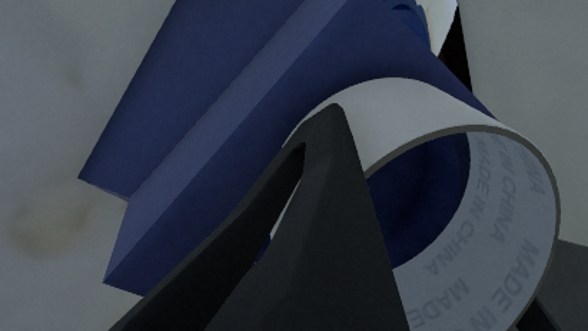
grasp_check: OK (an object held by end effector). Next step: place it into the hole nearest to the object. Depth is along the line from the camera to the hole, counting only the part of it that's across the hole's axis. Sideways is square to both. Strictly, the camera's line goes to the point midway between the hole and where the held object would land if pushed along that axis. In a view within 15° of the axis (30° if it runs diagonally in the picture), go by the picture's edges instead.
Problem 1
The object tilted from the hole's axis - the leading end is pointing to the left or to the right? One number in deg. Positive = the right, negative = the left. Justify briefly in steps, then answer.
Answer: Leading end at x=382, y=185
30 mm back along its center line: x=420, y=233
If it were straight, that would be at x=422, y=231
The difference has a component of 3.4 px to the left
At about 3.46 px/mm, that's 3.4 / 3.46 = 1.0 mm
Its back end leans asin(1.0 / 30) = 2° that way, so its leading end points to the right
=> +2
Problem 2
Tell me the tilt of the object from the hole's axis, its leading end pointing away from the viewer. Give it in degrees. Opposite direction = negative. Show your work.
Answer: If it were straight, the object would be seen about 37° from end-on
It's seen about 37° from end-on
Its back end leans 37 - 37 = 0°
=> 0
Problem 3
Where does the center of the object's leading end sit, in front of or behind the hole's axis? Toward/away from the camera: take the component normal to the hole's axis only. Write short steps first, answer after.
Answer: Leading end at x=382, y=185, hole at x=368, y=208
Gap along the axis ≈ 3.5 mm
Pushed straight in, it lands at x=379, y=180
Its miss has a component of 14.0 px toward the viewer
Scale that way ≈ 2.18 px/mm
Offset = 14.0 / 2.18 = 6.4 mm
=> in front
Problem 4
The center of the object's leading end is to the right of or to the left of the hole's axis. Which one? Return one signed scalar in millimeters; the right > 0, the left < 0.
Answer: +9.1
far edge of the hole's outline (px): x=418, y=270
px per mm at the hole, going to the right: 2.8
